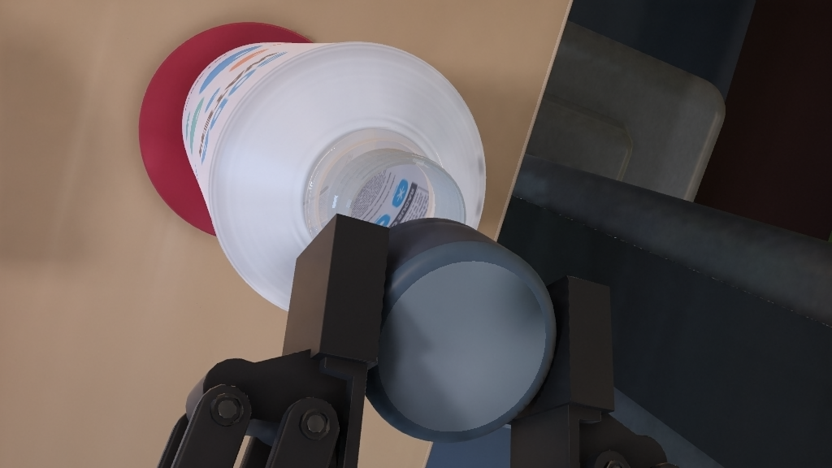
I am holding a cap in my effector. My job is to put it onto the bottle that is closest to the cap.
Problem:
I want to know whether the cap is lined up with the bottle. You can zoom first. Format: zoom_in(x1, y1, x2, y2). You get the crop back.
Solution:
zoom_in(190, 28, 630, 468)
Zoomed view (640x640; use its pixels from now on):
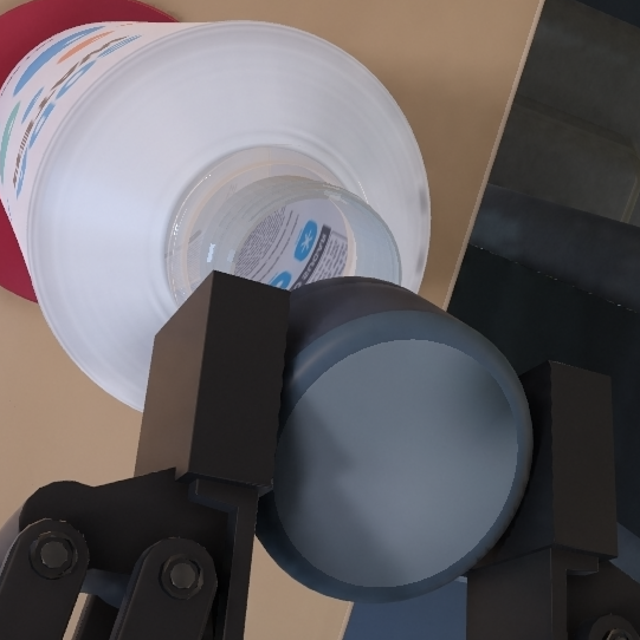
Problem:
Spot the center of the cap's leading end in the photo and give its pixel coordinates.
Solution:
[341, 411]
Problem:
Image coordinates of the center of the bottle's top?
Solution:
[315, 282]
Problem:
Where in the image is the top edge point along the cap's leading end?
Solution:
[341, 275]
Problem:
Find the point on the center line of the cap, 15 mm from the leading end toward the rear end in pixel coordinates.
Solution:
[389, 456]
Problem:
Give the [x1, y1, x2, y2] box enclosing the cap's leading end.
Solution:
[205, 275, 469, 540]
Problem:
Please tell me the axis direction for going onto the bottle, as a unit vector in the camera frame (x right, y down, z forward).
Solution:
[-0.32, -0.22, 0.92]
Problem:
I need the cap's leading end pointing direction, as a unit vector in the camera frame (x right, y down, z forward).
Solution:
[-0.30, -0.21, 0.93]
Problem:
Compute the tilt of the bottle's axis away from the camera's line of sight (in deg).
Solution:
21.7 deg
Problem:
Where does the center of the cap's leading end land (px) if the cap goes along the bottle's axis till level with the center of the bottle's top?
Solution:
[279, 351]
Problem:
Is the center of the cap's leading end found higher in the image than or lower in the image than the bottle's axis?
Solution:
lower
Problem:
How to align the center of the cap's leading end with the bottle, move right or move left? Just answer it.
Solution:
right
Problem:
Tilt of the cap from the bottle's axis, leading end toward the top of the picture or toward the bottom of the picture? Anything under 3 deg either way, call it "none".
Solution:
none
